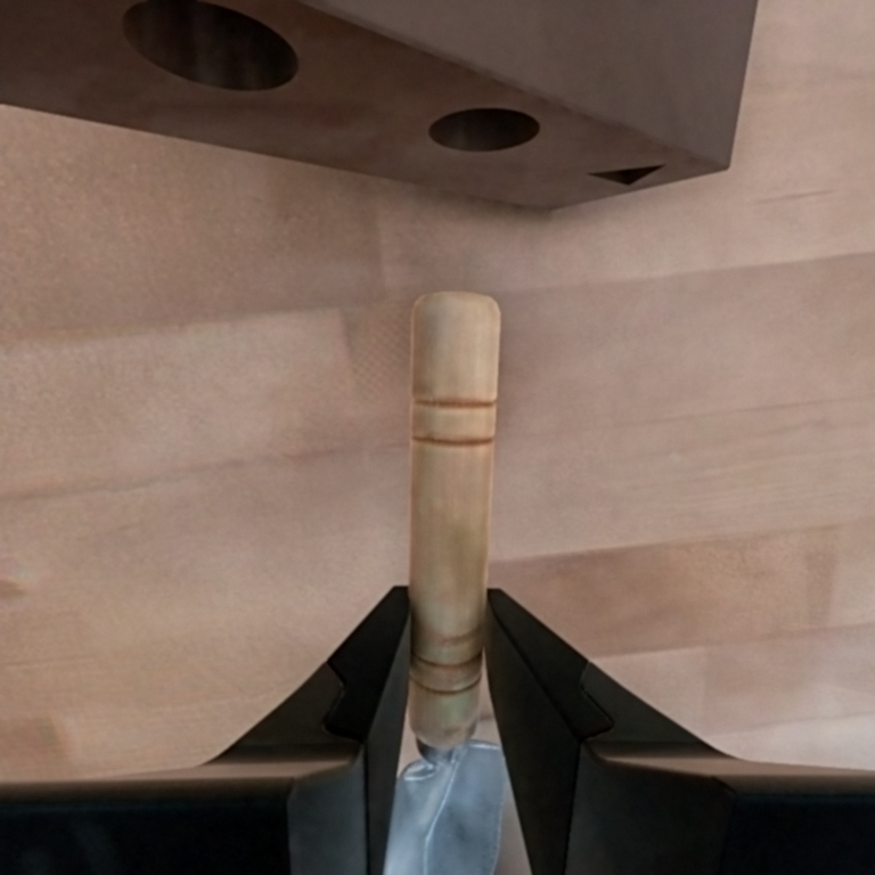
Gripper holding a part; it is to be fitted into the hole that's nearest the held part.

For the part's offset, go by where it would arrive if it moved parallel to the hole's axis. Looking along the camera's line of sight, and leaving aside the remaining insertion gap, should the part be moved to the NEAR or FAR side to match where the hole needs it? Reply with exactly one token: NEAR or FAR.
NEAR
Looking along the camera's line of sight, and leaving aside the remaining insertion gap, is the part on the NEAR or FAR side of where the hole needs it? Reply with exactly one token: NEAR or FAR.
FAR
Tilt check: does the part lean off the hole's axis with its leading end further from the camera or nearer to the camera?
further
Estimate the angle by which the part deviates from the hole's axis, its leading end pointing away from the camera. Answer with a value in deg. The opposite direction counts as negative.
5
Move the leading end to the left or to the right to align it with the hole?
right
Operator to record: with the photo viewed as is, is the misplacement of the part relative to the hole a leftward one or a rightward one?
Leftward
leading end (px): [456, 294]
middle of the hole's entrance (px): [483, 132]
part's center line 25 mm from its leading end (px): [453, 422]
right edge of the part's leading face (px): [496, 294]
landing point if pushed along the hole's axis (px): [458, 144]
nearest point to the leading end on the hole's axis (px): [478, 293]
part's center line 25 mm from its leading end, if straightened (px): [453, 420]
